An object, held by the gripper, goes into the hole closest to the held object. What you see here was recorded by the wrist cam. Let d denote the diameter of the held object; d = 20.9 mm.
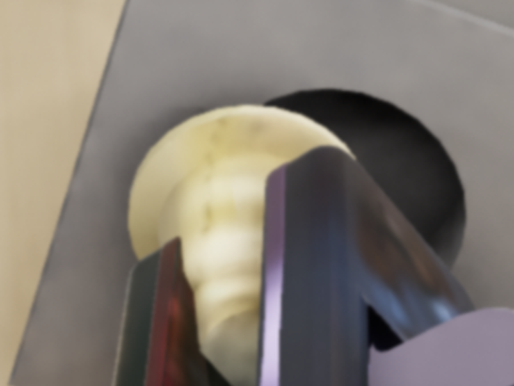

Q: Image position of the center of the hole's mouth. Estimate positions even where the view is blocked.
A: (331, 213)
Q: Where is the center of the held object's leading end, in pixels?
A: (250, 212)
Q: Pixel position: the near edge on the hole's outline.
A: (364, 92)
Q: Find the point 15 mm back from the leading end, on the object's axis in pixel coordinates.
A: (249, 312)
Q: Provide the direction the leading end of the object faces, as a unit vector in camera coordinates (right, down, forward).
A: [-0.01, -0.51, 0.86]
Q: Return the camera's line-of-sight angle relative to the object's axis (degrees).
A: 31
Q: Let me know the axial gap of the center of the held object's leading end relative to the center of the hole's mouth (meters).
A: 0.003
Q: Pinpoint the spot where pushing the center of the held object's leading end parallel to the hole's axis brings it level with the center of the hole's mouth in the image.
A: (255, 196)
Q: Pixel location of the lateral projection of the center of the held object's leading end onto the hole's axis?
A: (328, 229)
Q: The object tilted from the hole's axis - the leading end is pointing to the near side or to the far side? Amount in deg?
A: 4° to the near side
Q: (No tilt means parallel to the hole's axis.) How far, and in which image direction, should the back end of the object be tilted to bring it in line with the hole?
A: 9° to the left
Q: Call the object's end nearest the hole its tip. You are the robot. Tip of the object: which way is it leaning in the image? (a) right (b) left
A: b
